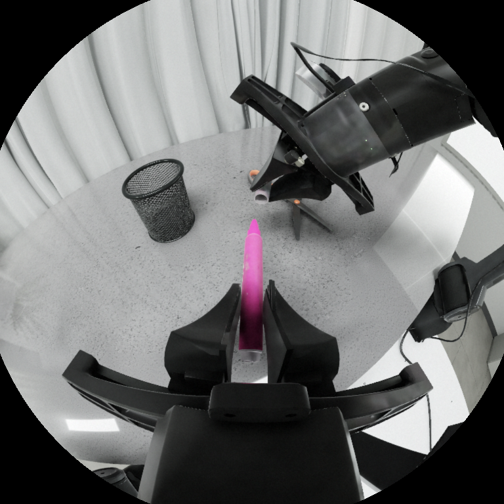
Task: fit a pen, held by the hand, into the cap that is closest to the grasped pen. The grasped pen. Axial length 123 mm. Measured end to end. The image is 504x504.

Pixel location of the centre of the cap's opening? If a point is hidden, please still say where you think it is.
(261, 199)
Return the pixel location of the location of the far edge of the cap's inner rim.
(260, 203)
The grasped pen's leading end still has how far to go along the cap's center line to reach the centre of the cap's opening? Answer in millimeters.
24.8 mm
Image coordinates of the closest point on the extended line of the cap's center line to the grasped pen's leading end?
(257, 216)
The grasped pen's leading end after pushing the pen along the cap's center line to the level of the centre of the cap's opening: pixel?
(258, 201)
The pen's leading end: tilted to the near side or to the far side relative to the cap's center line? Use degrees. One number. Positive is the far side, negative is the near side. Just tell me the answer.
8
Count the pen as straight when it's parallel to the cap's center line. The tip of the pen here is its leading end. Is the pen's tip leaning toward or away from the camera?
It's leaning away from the camera.
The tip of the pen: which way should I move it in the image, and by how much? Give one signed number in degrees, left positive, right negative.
-8°
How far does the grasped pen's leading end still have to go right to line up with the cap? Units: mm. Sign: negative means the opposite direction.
2.1
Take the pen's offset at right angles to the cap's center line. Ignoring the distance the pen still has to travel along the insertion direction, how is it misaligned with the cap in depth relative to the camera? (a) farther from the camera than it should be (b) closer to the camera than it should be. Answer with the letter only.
a
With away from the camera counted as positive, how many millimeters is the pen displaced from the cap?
4.5 mm
